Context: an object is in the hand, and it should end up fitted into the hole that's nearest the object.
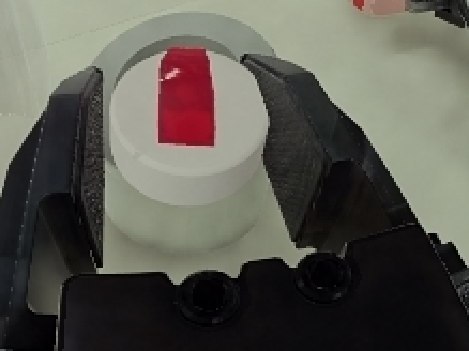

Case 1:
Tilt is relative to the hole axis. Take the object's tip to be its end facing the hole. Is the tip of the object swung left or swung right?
It's swung left.
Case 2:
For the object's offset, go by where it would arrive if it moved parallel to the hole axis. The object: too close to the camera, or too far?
Too close
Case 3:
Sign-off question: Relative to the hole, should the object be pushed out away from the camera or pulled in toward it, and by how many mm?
Out away from the camera, 23.4 mm
